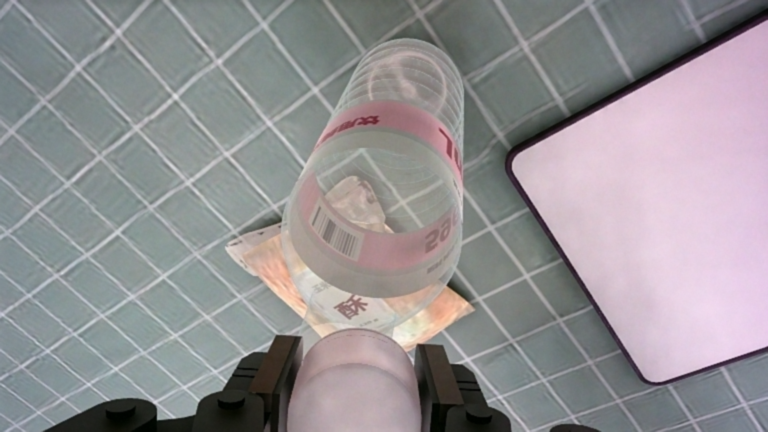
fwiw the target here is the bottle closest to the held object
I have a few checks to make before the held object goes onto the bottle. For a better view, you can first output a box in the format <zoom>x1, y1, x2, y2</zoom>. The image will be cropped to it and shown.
<zoom>230, 212, 450, 432</zoom>
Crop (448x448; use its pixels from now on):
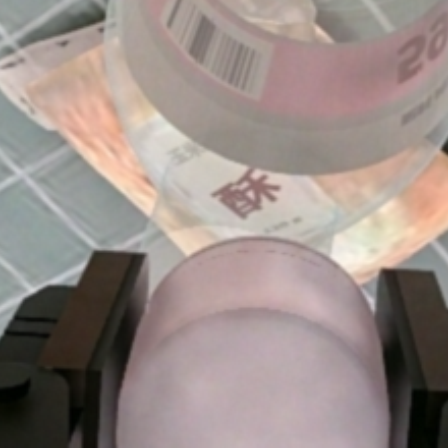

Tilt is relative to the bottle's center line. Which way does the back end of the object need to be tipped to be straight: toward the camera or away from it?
The back end needs to be tipped away from the camera.

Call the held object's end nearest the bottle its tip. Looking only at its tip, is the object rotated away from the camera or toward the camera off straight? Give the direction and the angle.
Away from the camera, 22°

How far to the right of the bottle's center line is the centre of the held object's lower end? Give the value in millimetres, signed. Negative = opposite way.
+5.7

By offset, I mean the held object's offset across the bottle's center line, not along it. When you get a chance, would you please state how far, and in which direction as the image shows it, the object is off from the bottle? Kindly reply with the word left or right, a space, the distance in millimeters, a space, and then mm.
right 5.7 mm
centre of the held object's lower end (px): (258, 348)
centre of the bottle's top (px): (224, 300)
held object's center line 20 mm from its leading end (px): (252, 431)
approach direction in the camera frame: [0.12, -0.52, 0.85]
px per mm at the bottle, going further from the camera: 5.4
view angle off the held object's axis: 26°
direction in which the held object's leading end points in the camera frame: [-0.02, -0.18, 0.98]
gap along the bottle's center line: 7.0 mm
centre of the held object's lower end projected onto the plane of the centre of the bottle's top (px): (266, 308)
